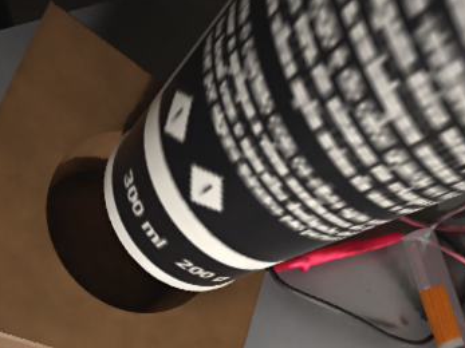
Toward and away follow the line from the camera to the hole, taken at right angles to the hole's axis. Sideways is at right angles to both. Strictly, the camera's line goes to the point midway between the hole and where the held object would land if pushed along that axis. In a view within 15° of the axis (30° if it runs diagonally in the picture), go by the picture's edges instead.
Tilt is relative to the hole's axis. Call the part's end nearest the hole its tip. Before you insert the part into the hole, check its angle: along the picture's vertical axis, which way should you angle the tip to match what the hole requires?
Up
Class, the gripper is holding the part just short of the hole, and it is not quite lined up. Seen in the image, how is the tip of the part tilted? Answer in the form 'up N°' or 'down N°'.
down 3°
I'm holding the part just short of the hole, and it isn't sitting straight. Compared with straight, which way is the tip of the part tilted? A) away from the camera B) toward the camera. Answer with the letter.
B
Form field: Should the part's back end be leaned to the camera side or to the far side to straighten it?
The back end should be leaned 8° to the camera side.
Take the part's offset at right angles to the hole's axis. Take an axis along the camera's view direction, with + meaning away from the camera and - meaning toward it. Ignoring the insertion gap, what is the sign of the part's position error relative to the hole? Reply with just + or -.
+
